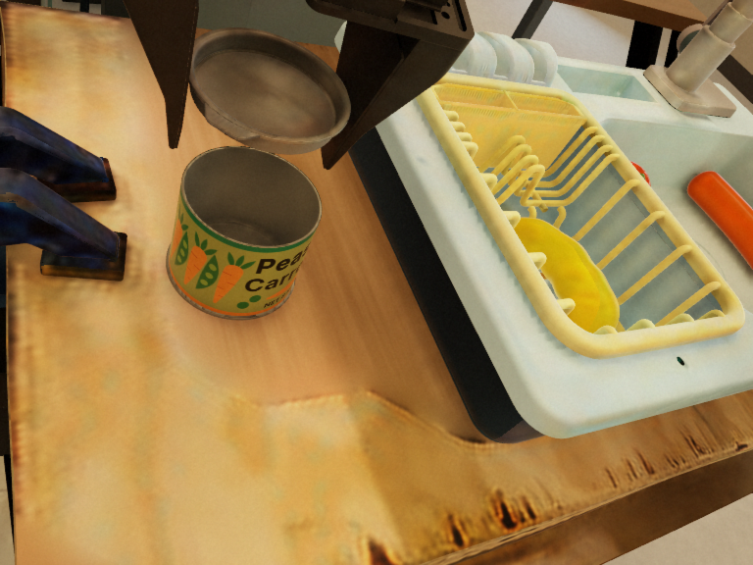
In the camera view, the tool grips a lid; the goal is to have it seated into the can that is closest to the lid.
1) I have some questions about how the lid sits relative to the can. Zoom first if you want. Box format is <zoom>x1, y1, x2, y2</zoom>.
<zoom>60, 0, 370, 310</zoom>
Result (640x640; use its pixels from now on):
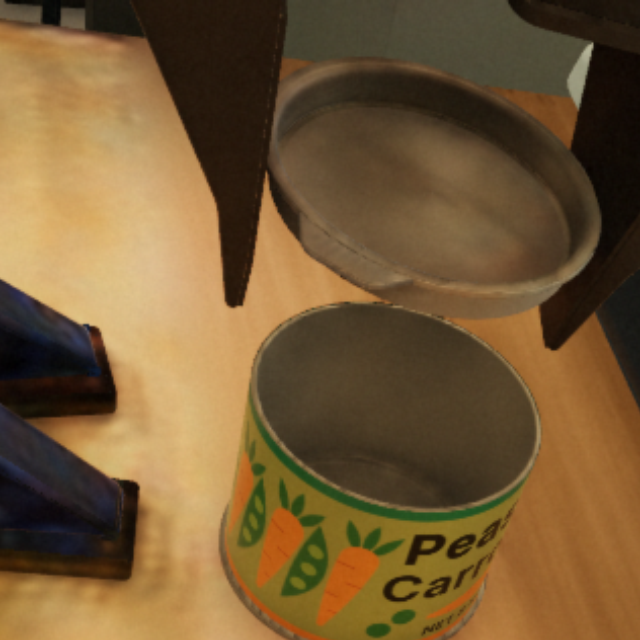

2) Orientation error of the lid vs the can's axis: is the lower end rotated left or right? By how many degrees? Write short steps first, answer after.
Lower end at (426, 208)
10 mm back along its center line: (439, 166)
If it were straight, that would be at (438, 164)
The difference has a component of 1.7 px right
At about 5.53 px/mm, that's 1.7 / 5.53 = 0.3 mm
Its rear end leans asin(0.3 / 10) = 2° that way, so its lower end points left
Answer: 2° left

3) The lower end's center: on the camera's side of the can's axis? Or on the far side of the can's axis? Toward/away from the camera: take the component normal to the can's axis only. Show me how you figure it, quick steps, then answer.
Lower end at (426, 208), can at (402, 400)
Gap along the axis ≈ 44.9 mm
Pushed straight in, it lands at (381, 375)
Its miss has a component of 17.1 px away from the camera
Scale that way ≈ 3.08 px/mm
Offset = 17.1 / 3.08 = 5.6 mm
Answer: far side

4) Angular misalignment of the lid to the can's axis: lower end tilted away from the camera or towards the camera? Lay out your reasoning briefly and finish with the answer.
If it were straight, the lid would be seen about 56° from end-on
It's seen about 53° from end-on
Its rear end leans 56 - 53 = 3° towards the camera, so its lower end points away from the camera
Answer: away

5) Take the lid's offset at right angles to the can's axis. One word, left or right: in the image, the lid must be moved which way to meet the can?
right

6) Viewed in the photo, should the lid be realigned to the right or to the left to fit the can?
Right

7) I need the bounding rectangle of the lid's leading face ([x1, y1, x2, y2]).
[267, 107, 571, 319]

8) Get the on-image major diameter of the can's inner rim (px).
286

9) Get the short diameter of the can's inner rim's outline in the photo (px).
190

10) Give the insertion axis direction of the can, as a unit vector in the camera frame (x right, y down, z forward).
[-0.36, 0.60, 0.72]

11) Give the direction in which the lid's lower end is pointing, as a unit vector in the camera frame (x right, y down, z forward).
[-0.39, 0.56, 0.74]
